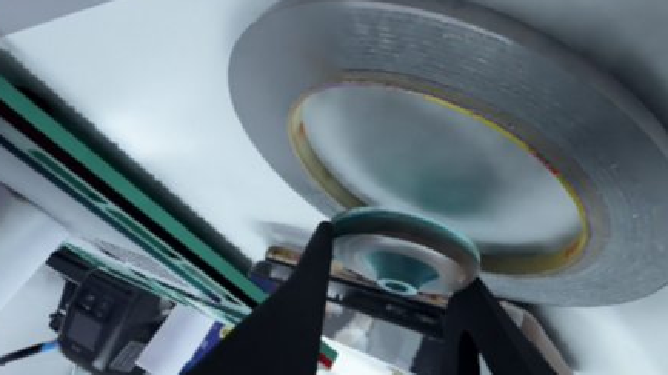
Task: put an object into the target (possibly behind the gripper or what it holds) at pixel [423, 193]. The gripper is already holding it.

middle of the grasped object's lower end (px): (404, 237)
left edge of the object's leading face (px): (335, 217)
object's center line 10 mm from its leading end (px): (396, 273)
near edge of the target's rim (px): (460, 109)
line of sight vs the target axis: 64°
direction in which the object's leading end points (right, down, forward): [0.23, -0.75, 0.62]
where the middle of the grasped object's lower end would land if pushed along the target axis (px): (412, 219)
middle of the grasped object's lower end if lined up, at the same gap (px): (414, 213)
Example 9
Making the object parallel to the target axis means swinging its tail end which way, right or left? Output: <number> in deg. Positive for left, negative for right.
11
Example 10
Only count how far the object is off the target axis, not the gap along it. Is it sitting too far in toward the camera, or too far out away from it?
Too far out away from it
